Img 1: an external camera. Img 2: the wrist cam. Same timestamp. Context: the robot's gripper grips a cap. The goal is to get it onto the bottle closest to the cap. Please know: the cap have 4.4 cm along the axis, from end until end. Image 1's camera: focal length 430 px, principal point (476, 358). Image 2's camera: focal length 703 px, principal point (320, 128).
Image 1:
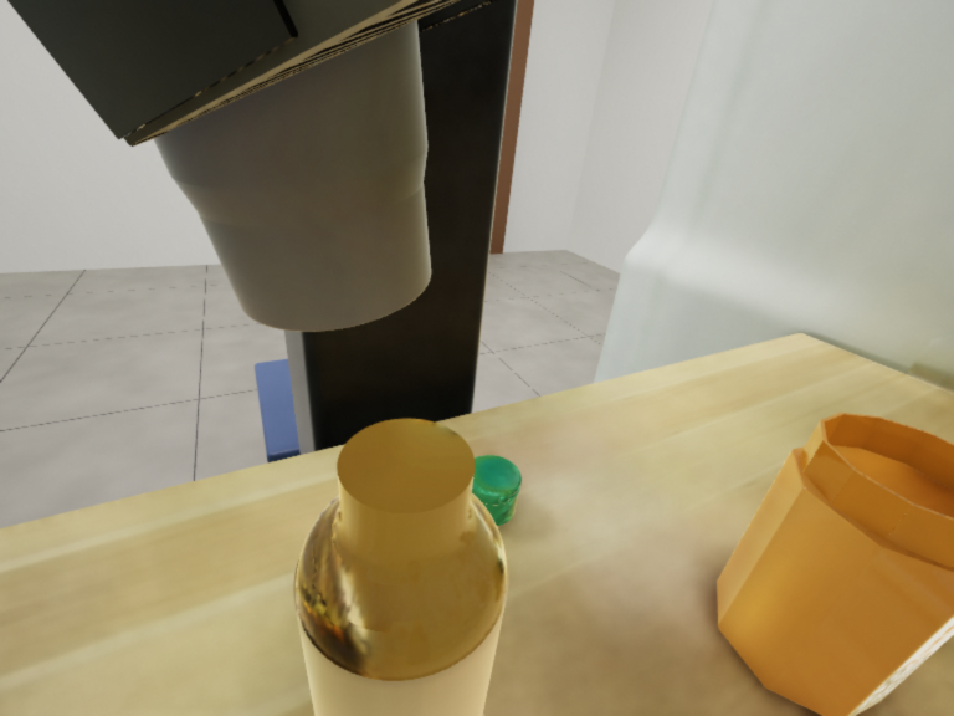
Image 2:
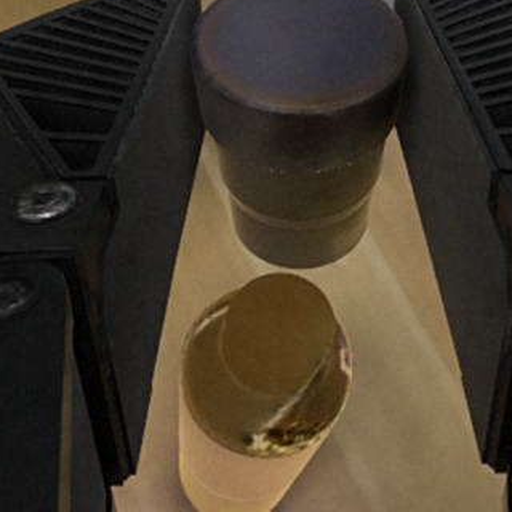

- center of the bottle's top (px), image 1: (407, 459)
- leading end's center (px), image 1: (340, 281)
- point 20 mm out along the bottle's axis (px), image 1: (409, 364)
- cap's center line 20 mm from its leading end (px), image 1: (301, 124)
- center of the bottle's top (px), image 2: (281, 323)
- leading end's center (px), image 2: (300, 212)
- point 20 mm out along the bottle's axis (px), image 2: (292, 288)
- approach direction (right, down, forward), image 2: [-0.16, 0.58, 0.80]
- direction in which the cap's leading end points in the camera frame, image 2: [-0.01, 0.68, 0.73]
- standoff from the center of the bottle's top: 33 mm
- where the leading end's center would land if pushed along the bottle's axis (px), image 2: (280, 281)
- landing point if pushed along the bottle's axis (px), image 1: (350, 458)

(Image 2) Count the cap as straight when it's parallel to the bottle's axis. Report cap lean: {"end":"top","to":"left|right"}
{"end":"top","to":"left"}

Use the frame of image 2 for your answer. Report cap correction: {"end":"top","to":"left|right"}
{"end":"top","to":"right"}

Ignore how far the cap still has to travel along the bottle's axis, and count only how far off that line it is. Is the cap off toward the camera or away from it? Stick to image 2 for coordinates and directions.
away

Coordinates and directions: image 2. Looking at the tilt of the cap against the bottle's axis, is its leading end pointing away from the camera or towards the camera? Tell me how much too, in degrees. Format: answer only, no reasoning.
towards, 5°

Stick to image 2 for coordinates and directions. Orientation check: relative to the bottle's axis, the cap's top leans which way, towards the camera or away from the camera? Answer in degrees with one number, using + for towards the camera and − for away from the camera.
-5
